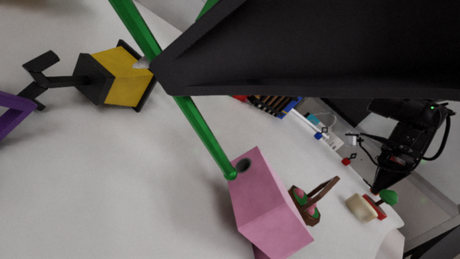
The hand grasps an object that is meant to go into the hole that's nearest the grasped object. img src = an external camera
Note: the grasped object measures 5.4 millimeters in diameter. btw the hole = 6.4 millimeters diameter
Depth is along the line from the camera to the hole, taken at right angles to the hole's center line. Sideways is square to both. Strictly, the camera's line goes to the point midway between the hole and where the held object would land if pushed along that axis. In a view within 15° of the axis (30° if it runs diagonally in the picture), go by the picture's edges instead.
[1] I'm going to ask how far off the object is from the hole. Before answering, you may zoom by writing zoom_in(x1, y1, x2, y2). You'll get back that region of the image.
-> zoom_in(180, 120, 290, 230)
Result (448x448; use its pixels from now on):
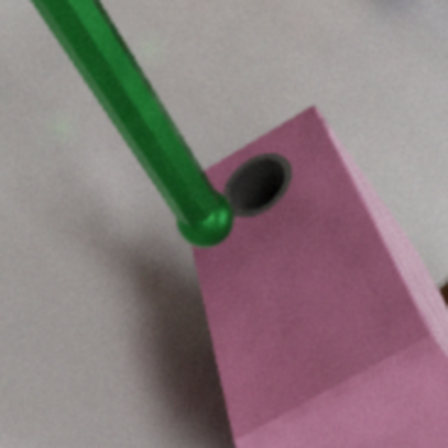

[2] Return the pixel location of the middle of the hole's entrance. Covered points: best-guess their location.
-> (256, 184)

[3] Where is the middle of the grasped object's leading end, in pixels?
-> (216, 235)

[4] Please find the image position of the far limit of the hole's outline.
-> (242, 169)

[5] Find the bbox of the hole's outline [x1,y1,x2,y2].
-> [229, 159, 284, 210]

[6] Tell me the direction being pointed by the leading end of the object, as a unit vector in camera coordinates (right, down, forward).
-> [0.40, 0.75, 0.53]

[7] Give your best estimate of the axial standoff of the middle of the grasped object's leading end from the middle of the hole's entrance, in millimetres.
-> 3

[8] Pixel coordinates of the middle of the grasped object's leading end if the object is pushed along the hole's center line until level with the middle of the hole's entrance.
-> (232, 253)

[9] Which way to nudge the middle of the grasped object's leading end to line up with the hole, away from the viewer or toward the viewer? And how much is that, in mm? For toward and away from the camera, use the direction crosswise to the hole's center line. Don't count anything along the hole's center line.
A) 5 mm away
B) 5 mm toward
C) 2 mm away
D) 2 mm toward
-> A

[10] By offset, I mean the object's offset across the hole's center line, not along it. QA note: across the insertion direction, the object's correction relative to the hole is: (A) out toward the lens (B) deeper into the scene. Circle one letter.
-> B

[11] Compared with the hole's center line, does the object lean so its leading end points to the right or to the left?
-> Left

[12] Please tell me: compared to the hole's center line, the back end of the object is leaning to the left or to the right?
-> Right
